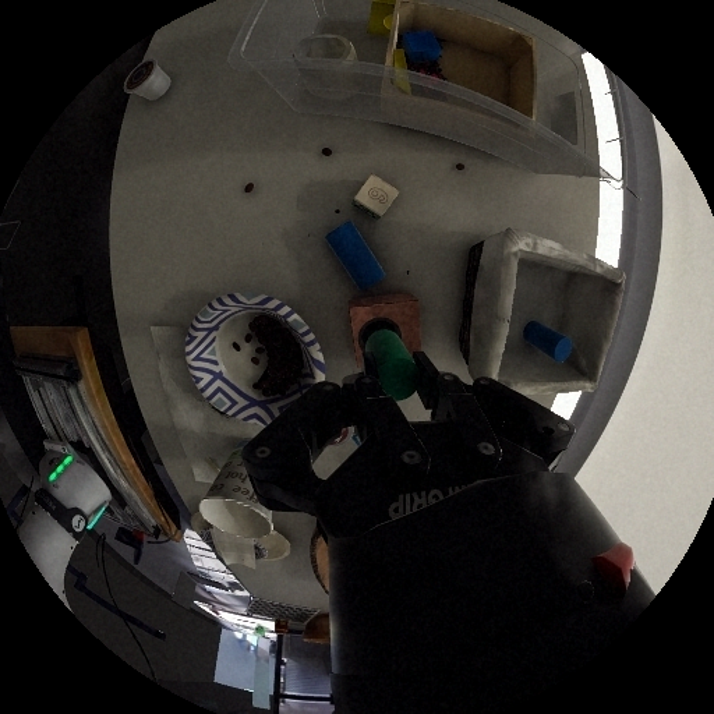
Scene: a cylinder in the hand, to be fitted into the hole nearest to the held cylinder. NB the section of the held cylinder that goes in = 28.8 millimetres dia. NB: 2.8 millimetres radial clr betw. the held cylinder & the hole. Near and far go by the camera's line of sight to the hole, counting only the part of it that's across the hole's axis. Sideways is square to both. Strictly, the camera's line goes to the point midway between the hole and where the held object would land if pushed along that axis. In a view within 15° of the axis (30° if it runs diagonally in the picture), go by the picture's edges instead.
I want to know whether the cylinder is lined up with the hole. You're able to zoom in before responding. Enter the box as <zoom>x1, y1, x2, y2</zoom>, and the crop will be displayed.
<zoom>310, 260, 450, 400</zoom>
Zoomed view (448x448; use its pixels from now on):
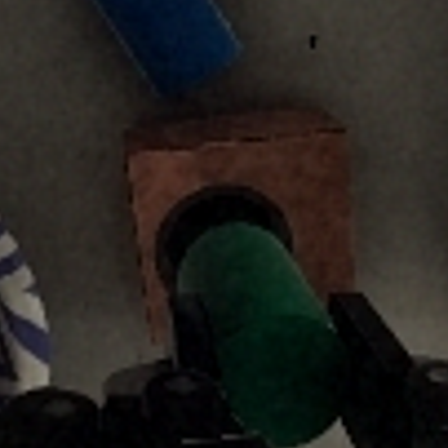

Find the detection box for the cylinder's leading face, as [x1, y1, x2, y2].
[178, 222, 291, 330]

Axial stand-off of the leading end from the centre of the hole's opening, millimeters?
Unclear from this far: roughly 26 to 51 mm. A closer look would help.

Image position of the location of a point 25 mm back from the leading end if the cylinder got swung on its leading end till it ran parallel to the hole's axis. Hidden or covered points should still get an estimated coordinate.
[251, 318]

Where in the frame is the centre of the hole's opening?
[224, 252]

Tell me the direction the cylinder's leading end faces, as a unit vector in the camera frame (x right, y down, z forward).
[-0.05, -0.38, 0.92]

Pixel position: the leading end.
[235, 277]

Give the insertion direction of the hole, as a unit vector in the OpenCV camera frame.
[-0.05, -0.40, 0.91]

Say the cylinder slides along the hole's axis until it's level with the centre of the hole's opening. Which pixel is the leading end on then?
[218, 234]

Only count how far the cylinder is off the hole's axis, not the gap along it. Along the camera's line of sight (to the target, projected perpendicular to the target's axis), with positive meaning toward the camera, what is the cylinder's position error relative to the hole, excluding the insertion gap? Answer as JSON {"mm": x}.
{"mm": 5.5}

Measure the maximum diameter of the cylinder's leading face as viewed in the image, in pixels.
115

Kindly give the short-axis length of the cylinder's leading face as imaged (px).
106
